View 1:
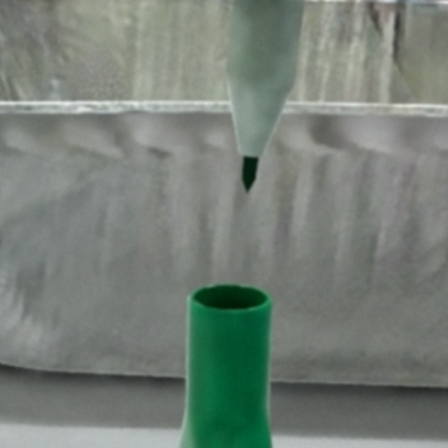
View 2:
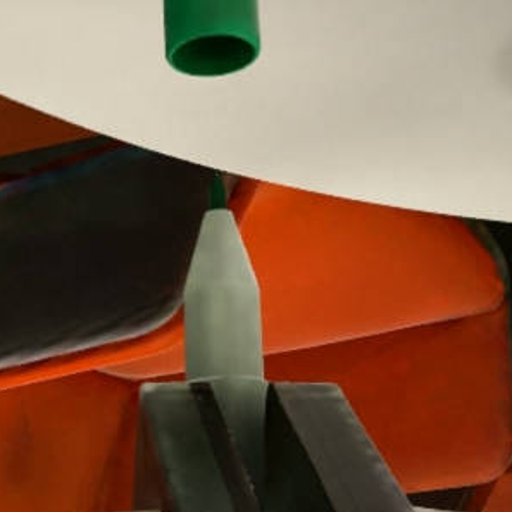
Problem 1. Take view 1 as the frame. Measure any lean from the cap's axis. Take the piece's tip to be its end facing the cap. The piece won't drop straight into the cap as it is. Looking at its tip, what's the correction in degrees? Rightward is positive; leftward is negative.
+5°
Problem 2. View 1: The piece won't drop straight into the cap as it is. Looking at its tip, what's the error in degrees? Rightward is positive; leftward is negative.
-5°
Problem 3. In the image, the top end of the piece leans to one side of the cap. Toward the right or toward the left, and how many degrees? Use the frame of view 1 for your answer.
Toward the right, 5°
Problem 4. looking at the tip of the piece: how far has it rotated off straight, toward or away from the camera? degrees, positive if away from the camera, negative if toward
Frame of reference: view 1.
-3°
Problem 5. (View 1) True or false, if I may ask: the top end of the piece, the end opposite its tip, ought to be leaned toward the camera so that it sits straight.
True
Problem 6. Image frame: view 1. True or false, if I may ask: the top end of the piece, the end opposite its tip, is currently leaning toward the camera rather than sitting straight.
False
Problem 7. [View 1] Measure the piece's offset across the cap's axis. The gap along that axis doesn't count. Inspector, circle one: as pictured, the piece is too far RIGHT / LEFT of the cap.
Right
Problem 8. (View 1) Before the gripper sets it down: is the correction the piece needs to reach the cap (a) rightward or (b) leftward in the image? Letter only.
b
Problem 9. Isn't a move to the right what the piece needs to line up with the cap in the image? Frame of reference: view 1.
No
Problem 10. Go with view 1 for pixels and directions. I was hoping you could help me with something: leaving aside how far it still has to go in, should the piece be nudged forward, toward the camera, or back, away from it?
forward
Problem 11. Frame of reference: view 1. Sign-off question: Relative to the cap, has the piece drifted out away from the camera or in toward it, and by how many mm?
Out away from the camera, 0.9 mm
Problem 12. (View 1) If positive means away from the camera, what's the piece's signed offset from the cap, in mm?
+0.9 mm
